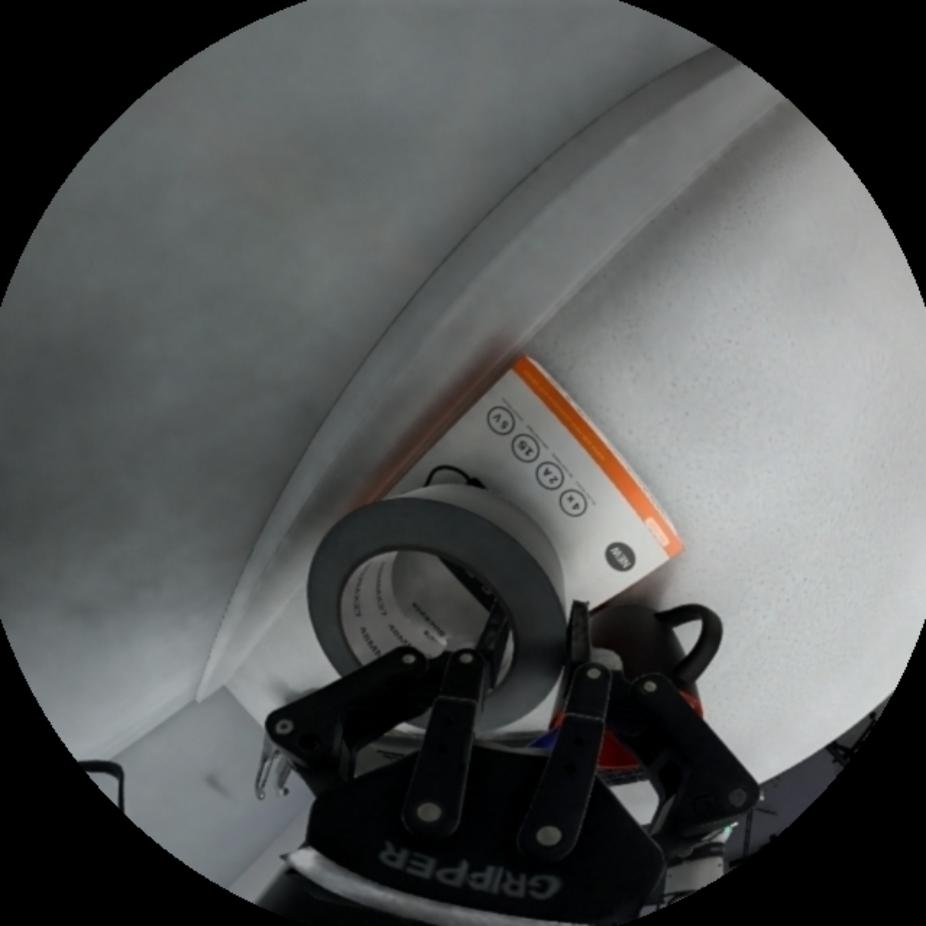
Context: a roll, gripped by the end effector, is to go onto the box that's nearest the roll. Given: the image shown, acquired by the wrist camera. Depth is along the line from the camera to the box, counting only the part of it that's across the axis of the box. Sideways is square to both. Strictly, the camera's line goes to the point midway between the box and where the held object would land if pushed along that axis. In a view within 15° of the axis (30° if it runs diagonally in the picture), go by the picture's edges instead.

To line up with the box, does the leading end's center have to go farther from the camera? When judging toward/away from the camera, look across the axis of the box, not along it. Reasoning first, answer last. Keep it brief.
Leading end at x=454, y=590, box at x=472, y=563
Gap along the axis ≈ 14.7 mm
Pushed straight on, it lands at x=464, y=577
Its miss has a component of 15.2 px farther from the camera
Scale that way ≈ 1.41 px/mm
Offset = 15.2 / 1.41 = 10.8 mm
Answer: No
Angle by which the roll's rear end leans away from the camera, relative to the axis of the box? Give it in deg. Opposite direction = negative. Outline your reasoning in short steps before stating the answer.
If it were straight, the roll would be seen about 40° from end-on
It's seen about 29° from end-on
Its rear end leans 40 - 29 = 11° closer to the camera, so its leading end points farther from the camera
Answer: -11
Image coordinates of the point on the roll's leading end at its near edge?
x=515, y=503
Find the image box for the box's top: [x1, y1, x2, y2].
[325, 352, 685, 681]
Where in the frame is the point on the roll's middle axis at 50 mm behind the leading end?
x=419, y=636
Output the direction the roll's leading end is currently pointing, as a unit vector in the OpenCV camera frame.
[0.26, -0.05, 0.96]
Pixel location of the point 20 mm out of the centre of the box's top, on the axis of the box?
x=459, y=582
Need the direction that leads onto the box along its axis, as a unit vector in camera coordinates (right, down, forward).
[0.35, -0.21, 0.91]
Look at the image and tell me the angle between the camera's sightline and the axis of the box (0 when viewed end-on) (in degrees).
35°
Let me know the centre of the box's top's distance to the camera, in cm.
19.0 cm
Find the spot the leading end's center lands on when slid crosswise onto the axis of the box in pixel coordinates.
x=462, y=577
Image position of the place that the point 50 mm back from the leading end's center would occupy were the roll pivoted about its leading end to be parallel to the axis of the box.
x=411, y=649
